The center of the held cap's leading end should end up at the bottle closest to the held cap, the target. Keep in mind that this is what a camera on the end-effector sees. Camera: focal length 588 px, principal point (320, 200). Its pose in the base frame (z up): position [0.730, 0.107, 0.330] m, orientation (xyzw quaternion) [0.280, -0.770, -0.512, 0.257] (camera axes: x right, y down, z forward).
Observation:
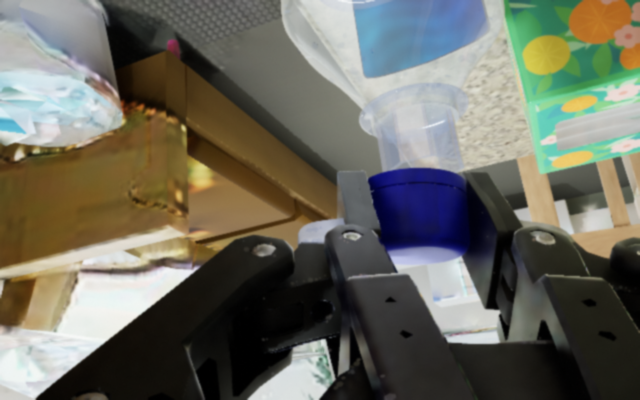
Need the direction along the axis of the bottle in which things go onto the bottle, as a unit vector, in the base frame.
[0.00, 0.00, -1.00]

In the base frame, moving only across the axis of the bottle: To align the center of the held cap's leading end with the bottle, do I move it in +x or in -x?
-x

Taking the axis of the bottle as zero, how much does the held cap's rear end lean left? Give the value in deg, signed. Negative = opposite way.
7

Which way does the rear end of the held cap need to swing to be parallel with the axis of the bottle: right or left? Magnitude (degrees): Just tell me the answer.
7 degrees right

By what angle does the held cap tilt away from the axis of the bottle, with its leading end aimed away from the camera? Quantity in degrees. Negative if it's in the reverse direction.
-1

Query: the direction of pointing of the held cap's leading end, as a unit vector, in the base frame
[-0.05, -0.11, -0.99]

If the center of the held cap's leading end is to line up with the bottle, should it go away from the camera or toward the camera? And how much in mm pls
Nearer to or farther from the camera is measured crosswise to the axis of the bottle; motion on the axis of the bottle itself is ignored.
2.5 mm away

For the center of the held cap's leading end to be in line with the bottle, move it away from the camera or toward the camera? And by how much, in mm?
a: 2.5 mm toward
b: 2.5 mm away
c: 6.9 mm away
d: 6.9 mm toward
b

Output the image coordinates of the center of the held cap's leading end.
(412, 185)

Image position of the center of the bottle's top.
(424, 171)

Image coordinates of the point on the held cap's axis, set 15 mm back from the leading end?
(415, 237)

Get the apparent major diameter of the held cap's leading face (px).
105

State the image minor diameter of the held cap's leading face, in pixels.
33

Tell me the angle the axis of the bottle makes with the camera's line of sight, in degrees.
69

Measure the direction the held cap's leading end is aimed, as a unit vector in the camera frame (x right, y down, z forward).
[0.01, -0.95, 0.30]

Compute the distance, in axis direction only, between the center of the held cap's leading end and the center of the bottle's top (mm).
4.6

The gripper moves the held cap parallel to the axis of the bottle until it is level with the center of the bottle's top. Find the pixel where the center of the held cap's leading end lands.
(410, 170)
